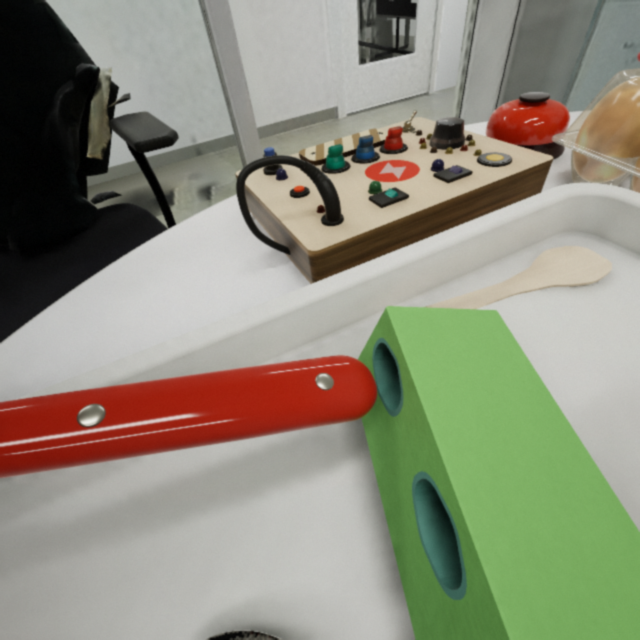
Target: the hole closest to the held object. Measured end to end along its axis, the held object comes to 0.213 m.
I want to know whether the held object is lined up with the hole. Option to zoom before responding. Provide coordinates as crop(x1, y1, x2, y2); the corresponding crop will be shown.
crop(190, 220, 550, 580)
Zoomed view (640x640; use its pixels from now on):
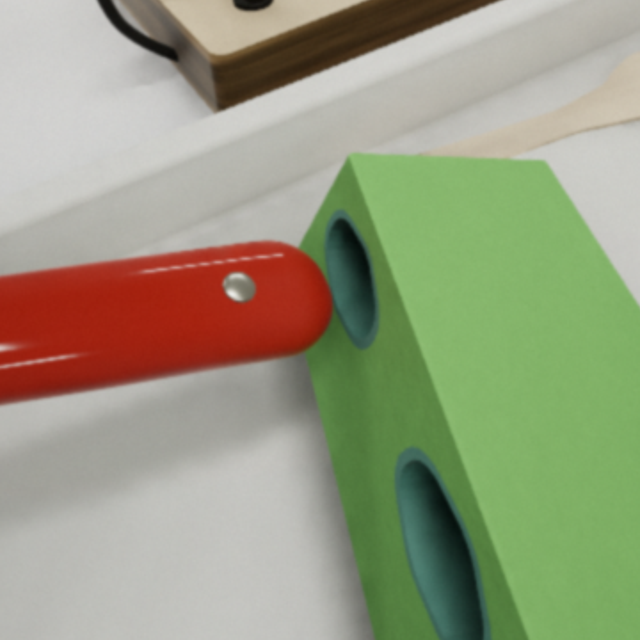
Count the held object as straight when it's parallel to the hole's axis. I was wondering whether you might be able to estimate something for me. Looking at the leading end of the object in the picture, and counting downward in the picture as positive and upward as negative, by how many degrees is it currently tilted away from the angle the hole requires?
-5.9°
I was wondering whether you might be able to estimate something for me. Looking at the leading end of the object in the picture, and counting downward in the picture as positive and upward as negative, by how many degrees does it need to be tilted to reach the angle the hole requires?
+5.9°
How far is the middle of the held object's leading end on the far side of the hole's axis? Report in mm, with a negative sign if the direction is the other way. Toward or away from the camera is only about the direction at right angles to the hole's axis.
3.4
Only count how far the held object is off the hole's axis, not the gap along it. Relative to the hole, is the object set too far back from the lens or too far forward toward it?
Too far back from the lens, 3.4 mm.
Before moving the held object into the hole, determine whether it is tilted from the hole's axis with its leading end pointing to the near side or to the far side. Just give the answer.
Far side
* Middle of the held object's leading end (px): [325, 289]
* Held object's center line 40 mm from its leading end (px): [70, 327]
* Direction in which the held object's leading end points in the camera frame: [0.93, -0.06, 0.37]
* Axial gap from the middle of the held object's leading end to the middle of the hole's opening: 2.5 mm
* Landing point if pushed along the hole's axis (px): [340, 288]
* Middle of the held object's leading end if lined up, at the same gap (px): [334, 276]
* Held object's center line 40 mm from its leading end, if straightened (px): [67, 296]
